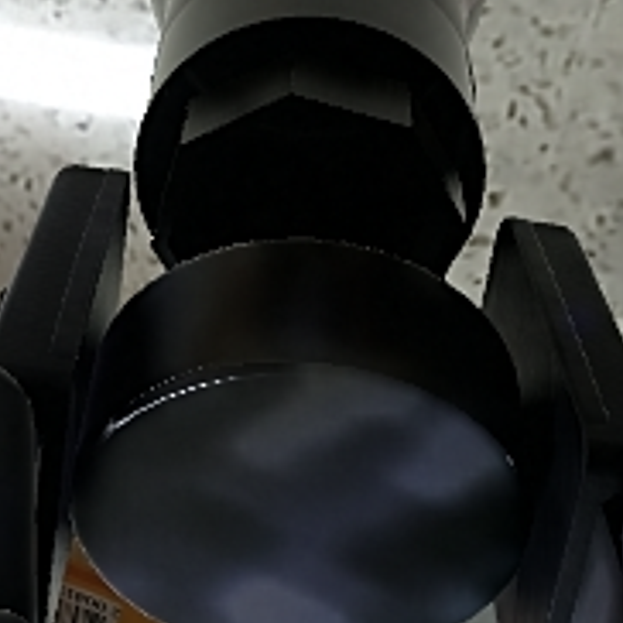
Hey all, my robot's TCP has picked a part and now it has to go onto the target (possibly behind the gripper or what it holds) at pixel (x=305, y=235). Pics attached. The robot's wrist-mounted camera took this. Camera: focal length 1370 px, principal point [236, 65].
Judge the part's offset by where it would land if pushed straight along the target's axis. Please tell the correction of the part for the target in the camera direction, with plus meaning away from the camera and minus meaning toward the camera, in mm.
-4.3 mm

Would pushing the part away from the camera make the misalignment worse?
Yes

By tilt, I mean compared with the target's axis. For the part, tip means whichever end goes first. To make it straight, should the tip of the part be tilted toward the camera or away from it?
The tip should be tilted 9° away from the camera.

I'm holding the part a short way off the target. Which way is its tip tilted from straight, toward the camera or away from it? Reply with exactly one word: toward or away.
toward

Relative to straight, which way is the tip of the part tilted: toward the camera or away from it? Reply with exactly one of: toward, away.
toward
